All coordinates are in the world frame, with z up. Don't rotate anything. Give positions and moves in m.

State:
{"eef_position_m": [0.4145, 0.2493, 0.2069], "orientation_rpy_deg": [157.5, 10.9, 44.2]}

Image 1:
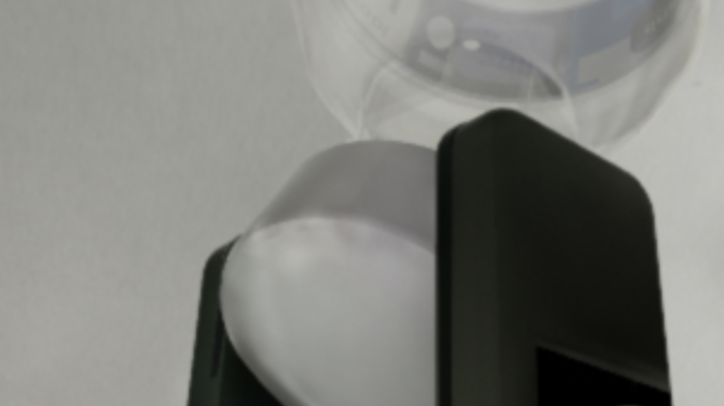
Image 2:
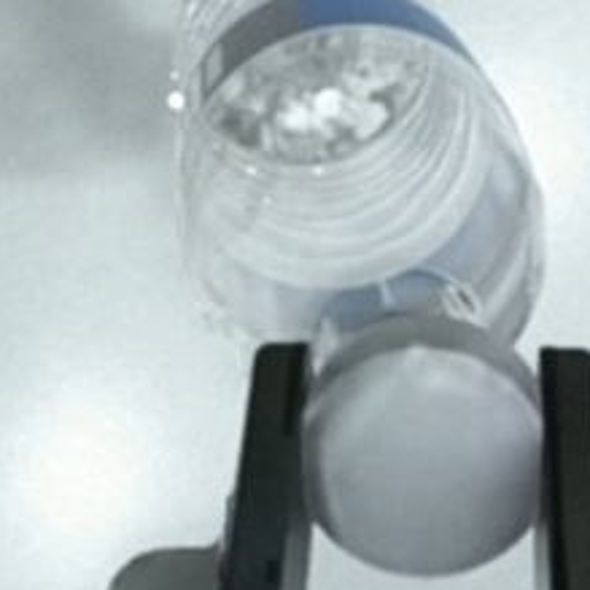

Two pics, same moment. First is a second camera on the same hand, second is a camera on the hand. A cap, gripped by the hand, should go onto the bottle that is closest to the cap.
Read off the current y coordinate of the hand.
0.2493
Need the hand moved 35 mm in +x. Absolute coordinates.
[0.4495, 0.2493, 0.2069]
